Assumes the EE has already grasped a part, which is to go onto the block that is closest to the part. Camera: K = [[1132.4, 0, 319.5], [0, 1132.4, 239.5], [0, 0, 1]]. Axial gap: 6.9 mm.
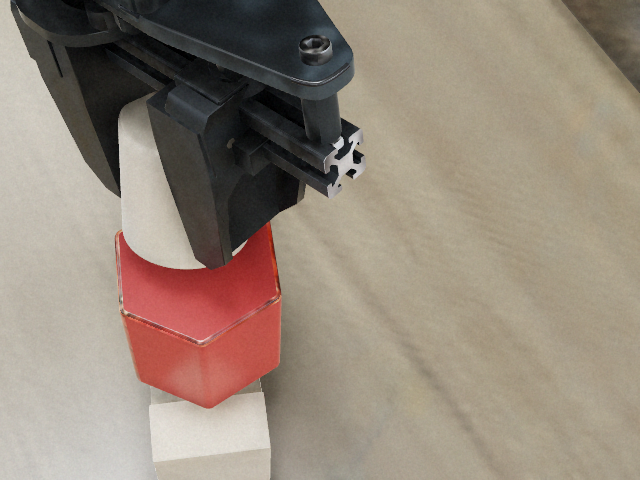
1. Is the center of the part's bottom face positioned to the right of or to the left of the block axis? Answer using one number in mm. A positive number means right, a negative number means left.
-1.5

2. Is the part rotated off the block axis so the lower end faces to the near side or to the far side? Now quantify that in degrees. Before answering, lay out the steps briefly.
If it were straight, the part would be seen about 30° from end-on
It's seen about 51° from end-on
Its top leans 51 - 30 = 21° to the far side, so its lower end points to the near side
Final answer: Near side, 21°

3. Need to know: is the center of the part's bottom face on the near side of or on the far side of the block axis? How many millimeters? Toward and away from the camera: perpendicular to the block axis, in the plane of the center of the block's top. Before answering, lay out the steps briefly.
Lower end at (186, 229), block at (197, 263)
Gap along the axis ≈ 6.9 mm
Pushed straight on, it lands at (188, 244)
Its miss has a component of 20.3 px to the far side
Scale that way ≈ 3.74 px/mm
Offset = 20.3 / 3.74 = 5.4 mm
Final answer: Far side, 5.4 mm
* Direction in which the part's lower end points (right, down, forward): [-0.08, 0.77, 0.63]
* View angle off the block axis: 28°
